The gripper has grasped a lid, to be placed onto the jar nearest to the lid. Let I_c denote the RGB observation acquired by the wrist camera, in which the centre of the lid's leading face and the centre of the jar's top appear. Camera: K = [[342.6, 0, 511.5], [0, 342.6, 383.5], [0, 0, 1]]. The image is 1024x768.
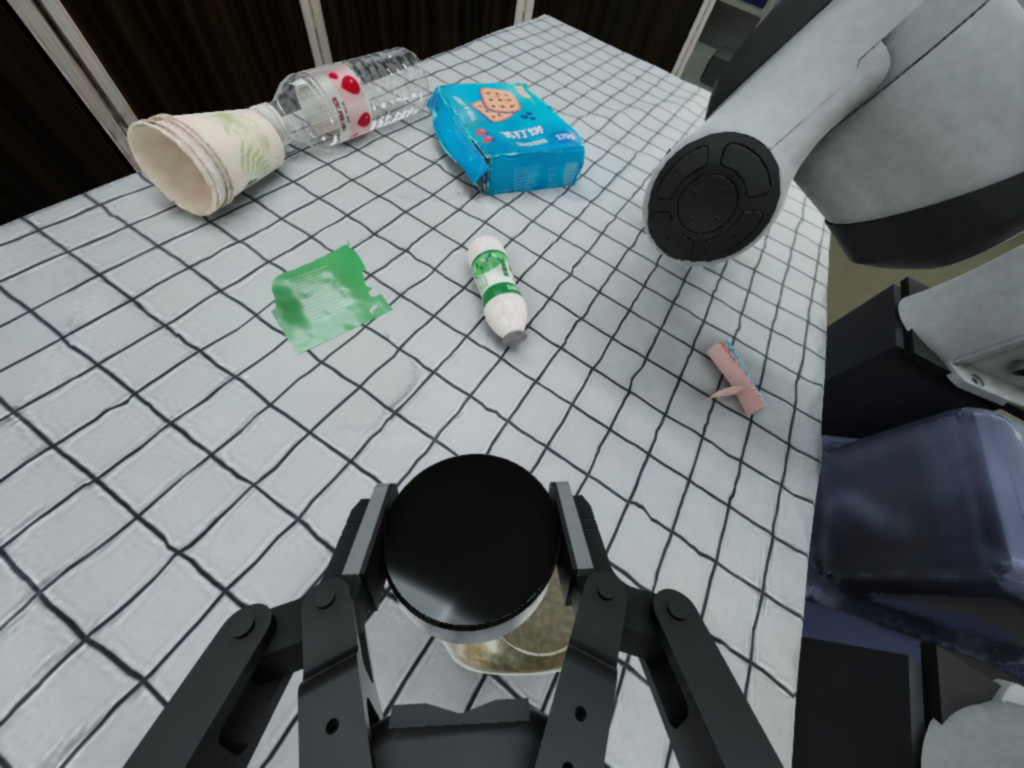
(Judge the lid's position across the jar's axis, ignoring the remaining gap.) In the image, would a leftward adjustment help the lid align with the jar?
No
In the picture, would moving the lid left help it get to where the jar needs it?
No
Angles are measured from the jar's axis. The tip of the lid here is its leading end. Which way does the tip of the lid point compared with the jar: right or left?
Right
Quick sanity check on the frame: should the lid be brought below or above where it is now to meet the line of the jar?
Below
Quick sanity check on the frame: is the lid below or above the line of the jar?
Above
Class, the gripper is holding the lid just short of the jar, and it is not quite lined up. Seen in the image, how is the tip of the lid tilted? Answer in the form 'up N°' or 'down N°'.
down 19°
